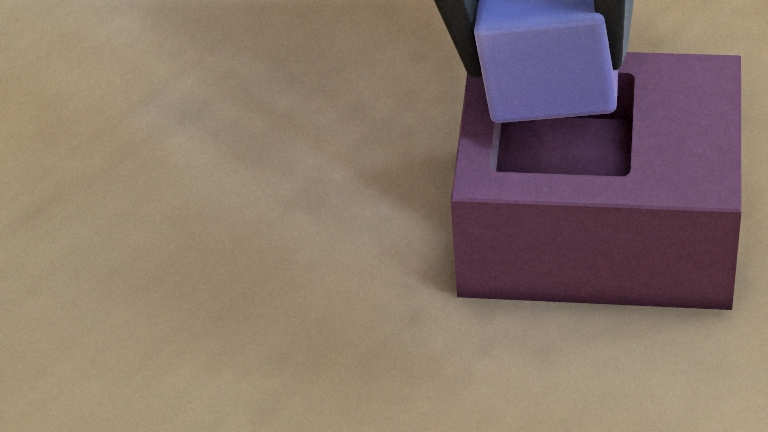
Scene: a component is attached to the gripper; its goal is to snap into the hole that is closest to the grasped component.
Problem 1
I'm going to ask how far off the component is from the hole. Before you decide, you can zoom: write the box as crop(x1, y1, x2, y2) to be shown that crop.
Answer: crop(390, 0, 720, 330)
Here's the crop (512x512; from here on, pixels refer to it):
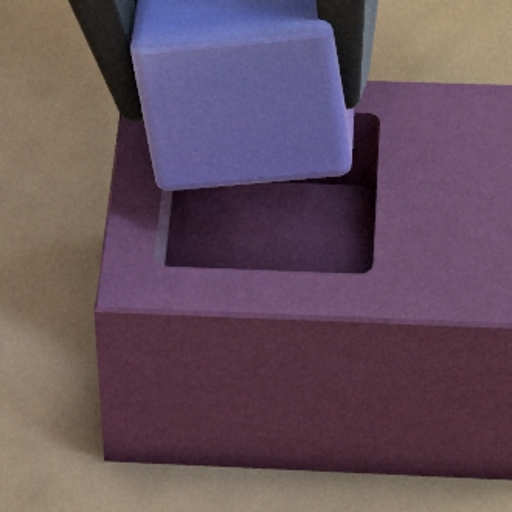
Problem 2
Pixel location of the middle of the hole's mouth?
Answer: (269, 188)
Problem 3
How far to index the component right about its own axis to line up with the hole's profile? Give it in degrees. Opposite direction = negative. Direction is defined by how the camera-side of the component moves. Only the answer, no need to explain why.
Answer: -1.3
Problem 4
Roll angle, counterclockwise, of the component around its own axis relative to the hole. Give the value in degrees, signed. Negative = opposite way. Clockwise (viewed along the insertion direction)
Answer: 1.3
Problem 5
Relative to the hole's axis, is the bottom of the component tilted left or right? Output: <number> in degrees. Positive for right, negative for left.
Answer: 7.4
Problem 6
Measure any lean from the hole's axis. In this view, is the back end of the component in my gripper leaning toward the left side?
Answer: Yes
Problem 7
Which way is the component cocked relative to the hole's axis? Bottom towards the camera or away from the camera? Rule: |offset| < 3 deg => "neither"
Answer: towards
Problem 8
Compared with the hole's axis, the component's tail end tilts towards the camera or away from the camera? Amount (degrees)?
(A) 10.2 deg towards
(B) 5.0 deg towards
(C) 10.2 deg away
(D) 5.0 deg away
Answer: C
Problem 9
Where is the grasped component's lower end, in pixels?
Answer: (259, 128)
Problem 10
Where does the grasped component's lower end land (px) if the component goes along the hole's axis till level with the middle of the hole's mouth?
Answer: (259, 167)
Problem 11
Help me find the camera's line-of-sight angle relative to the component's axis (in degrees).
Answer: 56.3 deg
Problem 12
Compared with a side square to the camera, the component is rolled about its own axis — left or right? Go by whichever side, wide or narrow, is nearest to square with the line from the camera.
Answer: left
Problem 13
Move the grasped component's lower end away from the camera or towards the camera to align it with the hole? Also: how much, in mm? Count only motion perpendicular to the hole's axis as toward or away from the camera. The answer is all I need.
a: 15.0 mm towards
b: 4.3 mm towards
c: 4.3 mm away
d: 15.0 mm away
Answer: b
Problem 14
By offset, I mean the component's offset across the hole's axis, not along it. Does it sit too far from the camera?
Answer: Yes.
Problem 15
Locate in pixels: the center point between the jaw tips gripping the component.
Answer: (246, 103)
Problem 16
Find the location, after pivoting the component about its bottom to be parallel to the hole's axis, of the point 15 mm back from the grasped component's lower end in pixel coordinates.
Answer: (258, 54)
